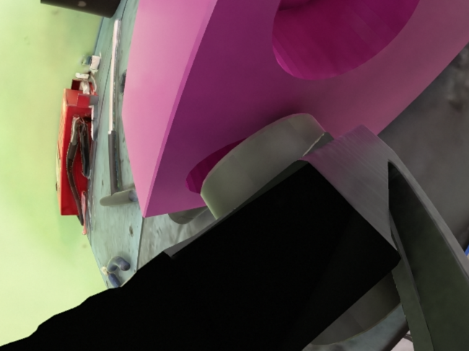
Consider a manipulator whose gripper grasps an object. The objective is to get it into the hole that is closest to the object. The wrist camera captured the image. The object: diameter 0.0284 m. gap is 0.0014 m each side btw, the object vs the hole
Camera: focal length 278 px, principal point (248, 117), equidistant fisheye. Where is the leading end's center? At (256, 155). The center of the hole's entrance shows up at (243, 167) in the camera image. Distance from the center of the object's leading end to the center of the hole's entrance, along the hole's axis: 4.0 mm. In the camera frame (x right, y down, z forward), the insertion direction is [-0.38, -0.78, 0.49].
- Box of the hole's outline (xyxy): [185, 131, 297, 194]
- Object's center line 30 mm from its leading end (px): (342, 270)
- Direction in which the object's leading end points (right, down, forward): [-0.56, -0.74, 0.37]
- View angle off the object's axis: 75.6°
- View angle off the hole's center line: 69.3°
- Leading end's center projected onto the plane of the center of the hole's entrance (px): (249, 140)
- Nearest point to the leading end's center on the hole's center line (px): (249, 180)
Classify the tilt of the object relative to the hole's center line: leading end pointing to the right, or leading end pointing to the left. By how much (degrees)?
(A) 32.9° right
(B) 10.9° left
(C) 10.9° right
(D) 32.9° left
B
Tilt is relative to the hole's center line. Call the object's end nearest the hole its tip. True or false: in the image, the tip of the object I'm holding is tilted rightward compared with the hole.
False
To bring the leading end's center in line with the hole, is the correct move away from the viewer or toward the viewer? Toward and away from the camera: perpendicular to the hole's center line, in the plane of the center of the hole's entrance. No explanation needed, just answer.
Away
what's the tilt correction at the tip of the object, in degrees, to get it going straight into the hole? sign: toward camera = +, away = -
-6.6°
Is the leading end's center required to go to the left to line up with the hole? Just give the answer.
Yes
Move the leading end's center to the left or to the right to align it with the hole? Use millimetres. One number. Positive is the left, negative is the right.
3.9
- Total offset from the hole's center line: 14.0 mm
